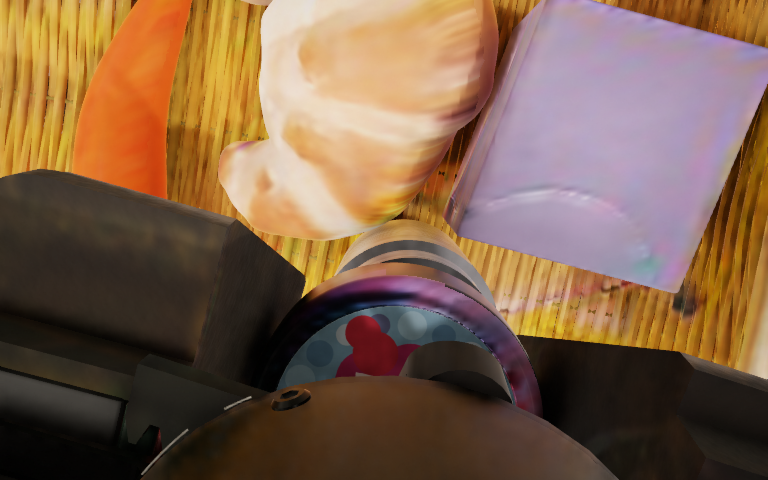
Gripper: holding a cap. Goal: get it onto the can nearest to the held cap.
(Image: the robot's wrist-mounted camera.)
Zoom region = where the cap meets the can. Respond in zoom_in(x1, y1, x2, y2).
zoom_in(200, 30, 640, 470)
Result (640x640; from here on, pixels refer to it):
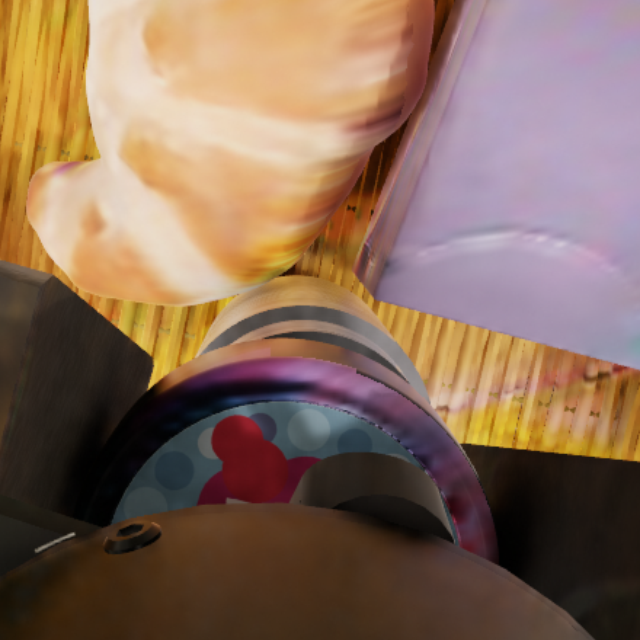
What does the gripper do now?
Shift the cap 3.8 mm to the right and 1.0 mm toward the viewer. Then push it straight on.
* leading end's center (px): x=281, y=530
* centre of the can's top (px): x=304, y=457
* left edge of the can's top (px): x=175, y=464
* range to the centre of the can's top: 16.7 cm
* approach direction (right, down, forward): [0.01, -0.12, 0.99]
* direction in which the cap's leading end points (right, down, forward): [0.01, -0.10, 0.99]
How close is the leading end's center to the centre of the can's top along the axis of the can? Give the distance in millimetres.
Hard to tell when looking along the axis: roughly 24 to 41 mm. A look from the side would settle it.
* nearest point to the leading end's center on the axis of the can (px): x=311, y=521
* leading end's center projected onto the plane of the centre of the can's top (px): x=281, y=464
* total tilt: 0.9°
